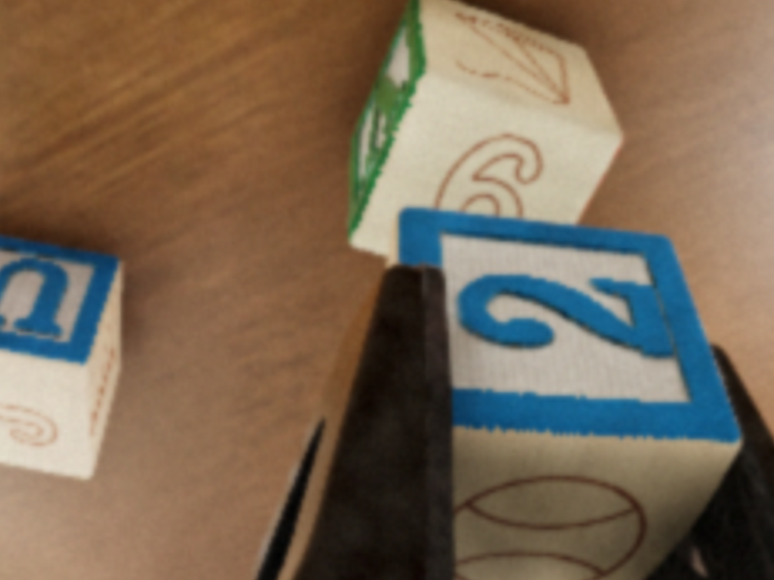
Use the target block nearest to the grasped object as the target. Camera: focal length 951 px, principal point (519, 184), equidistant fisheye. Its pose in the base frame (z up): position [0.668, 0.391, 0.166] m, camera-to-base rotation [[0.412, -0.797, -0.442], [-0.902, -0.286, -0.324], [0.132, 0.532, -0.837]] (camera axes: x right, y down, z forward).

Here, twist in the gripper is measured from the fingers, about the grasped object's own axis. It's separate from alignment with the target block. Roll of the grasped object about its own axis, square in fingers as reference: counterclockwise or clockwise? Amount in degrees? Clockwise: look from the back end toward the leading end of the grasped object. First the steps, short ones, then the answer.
Across its leading end, its midline runs from (378, 307) to (635, 331)
Square in the fingers, that would run from (384, 287) to (626, 349)
So it's rolled about 12° counterclockwise
=> counterclockwise, 12 degrees

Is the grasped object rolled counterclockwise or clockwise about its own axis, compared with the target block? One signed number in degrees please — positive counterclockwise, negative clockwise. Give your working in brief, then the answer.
Across its leading end, its midline runs from (378, 307) to (635, 331)
Matched to the target block, that would run from (385, 285) to (624, 351)
So it's rolled about 13° counterclockwise
=> +13

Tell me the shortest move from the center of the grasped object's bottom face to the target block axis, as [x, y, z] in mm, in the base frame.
[-0.4, 0.1, 0.0]

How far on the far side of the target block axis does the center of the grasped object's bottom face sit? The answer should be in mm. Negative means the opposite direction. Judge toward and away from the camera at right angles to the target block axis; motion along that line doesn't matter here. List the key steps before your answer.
Leading end at (510, 320), target block at (484, 194)
Gap along the axis ≈ 27.1 mm
Pushed straight on, it lands at (485, 192)
Its miss has a component of 1.7 px toward the camera
Scale that way ≈ 6.11 px/mm
Offset = 1.7 / 6.11 = 0.3 mm
=> -0.3

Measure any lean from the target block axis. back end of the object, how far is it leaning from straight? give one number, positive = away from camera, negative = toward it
+2°

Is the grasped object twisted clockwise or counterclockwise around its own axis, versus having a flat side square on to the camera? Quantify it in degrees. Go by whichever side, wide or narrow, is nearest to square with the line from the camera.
clockwise, 18 degrees

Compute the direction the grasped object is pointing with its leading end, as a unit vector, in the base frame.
[0.04, -0.02, -1.00]
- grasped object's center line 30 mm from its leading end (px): (541, 539)
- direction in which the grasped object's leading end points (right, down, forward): [-0.10, -0.56, 0.82]
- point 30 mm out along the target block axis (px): (511, 339)
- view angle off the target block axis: 33 degrees
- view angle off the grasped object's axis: 43 degrees
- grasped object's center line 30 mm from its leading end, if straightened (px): (551, 531)
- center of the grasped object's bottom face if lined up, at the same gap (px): (508, 323)
